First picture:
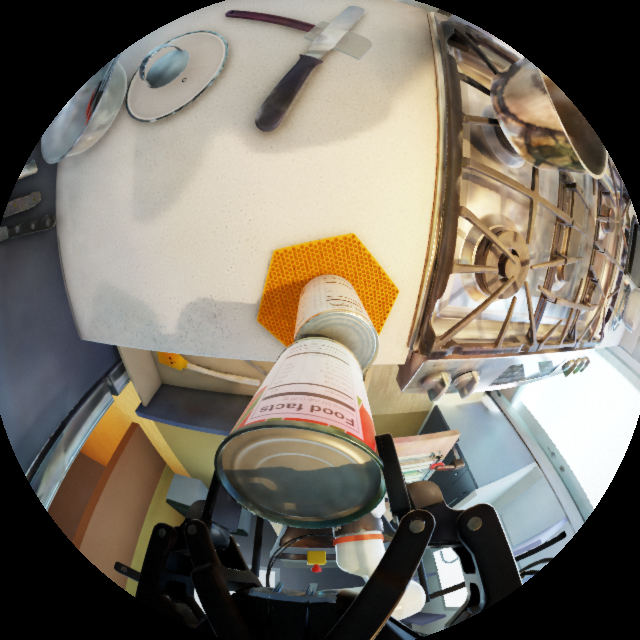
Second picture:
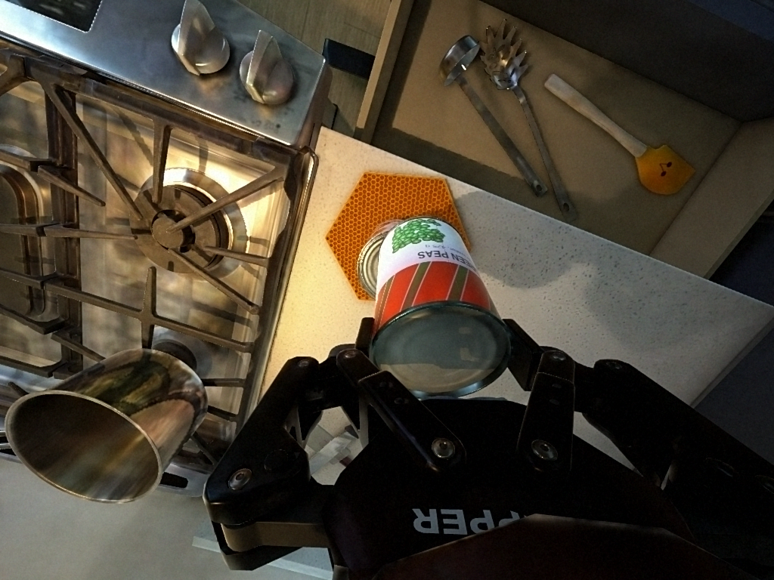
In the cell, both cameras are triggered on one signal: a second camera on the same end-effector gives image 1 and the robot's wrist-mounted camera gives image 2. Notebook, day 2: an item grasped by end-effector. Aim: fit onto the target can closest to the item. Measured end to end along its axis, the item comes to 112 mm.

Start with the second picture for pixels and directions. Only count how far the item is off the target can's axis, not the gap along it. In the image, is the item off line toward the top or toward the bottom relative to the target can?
Toward the top
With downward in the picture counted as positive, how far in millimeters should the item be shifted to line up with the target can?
+15 mm
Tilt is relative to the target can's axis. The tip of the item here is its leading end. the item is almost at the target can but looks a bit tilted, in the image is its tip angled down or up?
its tip is angled up.
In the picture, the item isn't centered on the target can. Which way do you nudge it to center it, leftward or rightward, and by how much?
Leftward, 22 mm
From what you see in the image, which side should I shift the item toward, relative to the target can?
The left
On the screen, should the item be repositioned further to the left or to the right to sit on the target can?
It should be repositioned further to the left.
